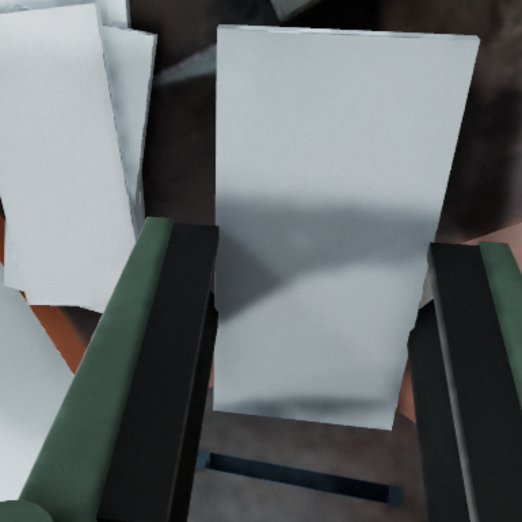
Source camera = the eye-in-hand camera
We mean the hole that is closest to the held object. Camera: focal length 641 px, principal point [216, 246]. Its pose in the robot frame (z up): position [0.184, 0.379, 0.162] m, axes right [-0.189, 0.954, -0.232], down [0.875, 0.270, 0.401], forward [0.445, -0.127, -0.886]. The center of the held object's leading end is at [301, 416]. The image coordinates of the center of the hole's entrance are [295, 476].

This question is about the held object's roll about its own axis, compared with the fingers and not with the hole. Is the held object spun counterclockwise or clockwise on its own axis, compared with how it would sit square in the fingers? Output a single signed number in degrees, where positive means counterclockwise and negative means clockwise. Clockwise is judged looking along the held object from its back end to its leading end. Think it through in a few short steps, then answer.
Across its leading end, its midline runs from [214, 406] to [390, 426]
Square in the fingers, that would run from [214, 407] to [389, 425]
So it's rolled about 1° clockwise
Final answer: -1
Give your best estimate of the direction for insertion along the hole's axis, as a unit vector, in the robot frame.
[0.99, 0.17, 0.00]
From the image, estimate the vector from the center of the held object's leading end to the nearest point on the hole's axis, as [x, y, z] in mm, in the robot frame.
[0.0, 0.1, 2.3]
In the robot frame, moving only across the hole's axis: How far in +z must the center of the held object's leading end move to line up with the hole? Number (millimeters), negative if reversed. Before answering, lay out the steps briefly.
Move right ≈ 0.0 mm, along [-0.17, 0.98, -0.05]
Move away from the camera ≈ -2.3 mm, along [0.01, -0.05, -1.00]
z: 0.0 × -0.05 + -2.3 × -1.0 = 2.3 mm
Final answer: +2.3
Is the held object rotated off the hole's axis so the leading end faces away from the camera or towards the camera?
away
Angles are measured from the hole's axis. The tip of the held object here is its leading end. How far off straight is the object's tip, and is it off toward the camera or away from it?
8°, away from the camera
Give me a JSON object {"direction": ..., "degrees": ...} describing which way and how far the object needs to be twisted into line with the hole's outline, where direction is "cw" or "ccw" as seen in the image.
{"direction": "cw", "degrees": 6}
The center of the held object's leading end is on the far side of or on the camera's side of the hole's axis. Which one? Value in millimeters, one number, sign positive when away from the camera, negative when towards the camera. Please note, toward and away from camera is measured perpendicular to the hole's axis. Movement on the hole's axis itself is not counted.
+2.3
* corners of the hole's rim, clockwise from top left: [209, 452], [388, 486], [388, 503], [204, 467]
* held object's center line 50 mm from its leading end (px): [326, 194]
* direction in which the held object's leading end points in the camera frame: [-0.01, 0.84, 0.54]
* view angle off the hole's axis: 46°
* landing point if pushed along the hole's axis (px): [296, 468]
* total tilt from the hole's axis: 8°
